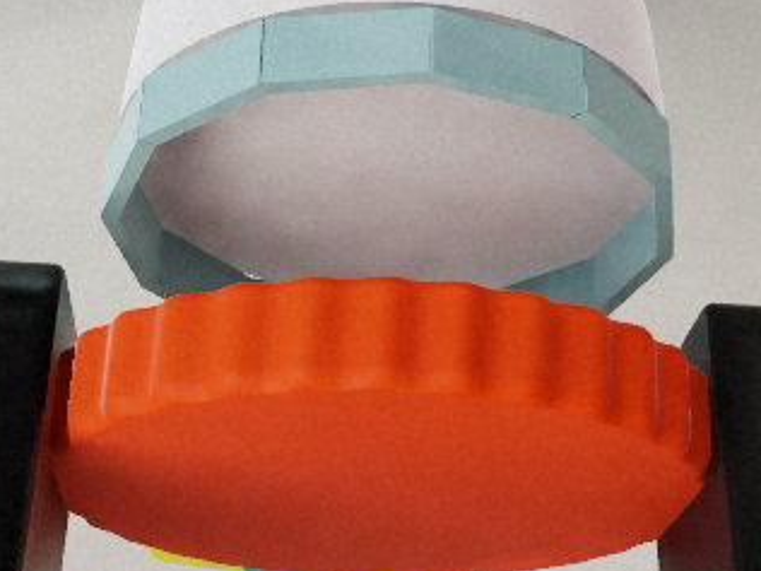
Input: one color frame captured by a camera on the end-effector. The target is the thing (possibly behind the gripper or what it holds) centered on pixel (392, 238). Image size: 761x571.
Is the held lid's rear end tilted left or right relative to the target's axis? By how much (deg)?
left, 0.5°

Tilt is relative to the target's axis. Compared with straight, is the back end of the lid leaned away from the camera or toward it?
Away from the camera

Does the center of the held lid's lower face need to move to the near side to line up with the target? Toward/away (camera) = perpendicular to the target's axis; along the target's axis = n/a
yes
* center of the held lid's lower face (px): [382, 404]
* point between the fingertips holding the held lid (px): [388, 303]
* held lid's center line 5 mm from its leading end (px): [380, 465]
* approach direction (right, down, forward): [-0.01, -0.86, 0.50]
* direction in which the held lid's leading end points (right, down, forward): [0.01, -0.90, 0.43]
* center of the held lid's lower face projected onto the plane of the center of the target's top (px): [385, 269]
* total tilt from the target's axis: 4.7°
